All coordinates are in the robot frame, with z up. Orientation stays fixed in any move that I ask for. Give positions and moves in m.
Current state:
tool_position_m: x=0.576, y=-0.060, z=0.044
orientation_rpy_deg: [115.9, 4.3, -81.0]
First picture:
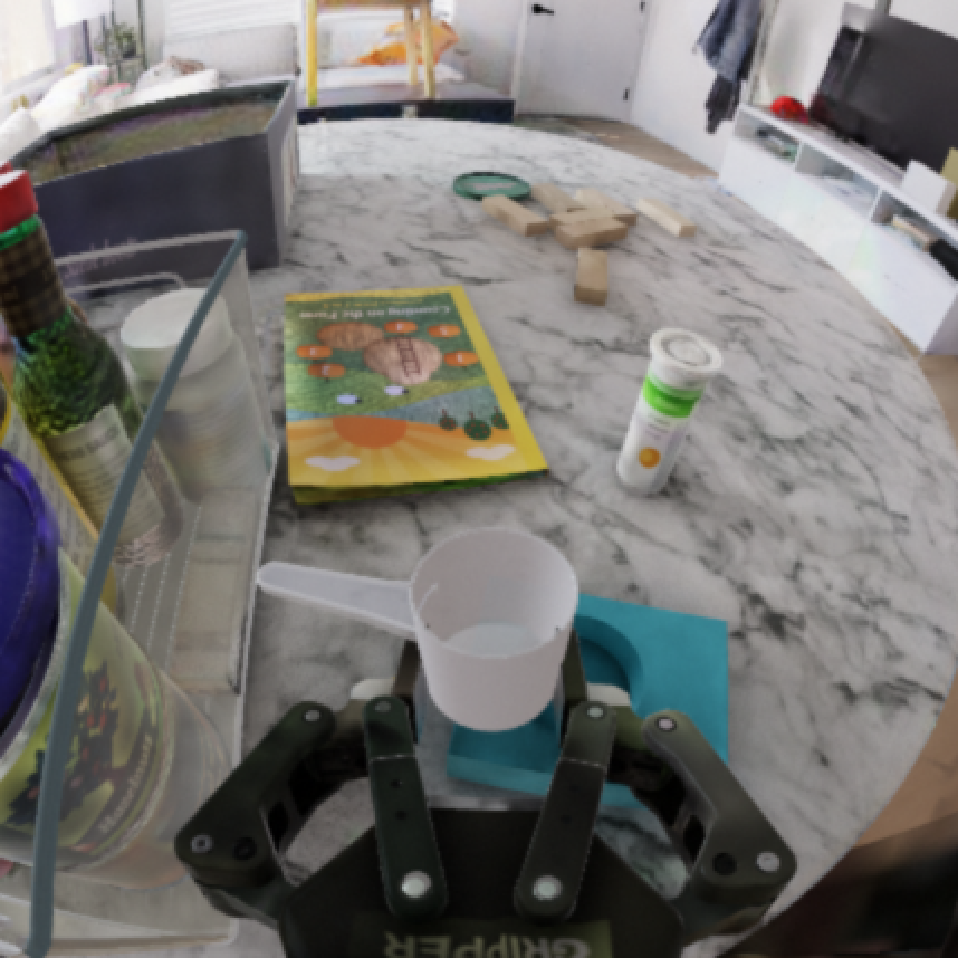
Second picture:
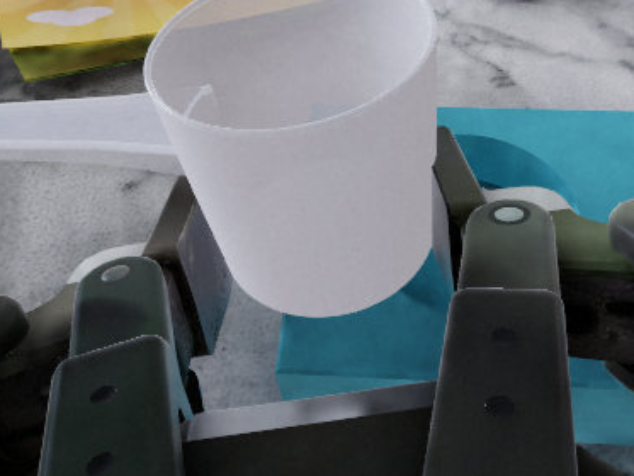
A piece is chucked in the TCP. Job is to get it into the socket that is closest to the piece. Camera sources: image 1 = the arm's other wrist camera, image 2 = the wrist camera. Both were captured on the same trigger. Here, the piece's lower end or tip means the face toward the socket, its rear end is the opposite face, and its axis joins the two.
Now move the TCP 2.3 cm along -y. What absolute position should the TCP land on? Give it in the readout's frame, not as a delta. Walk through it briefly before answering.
Now at x=0.576, y=-0.060, z=0.044
Move by x=0.000, y=-0.023, z=0.000
x: 0.576 + 0.000 = 0.576
y: -0.060 - 0.023 = -0.083
z: 0.044 + 0.000 = 0.044
So: x=0.576, y=-0.083, z=0.044
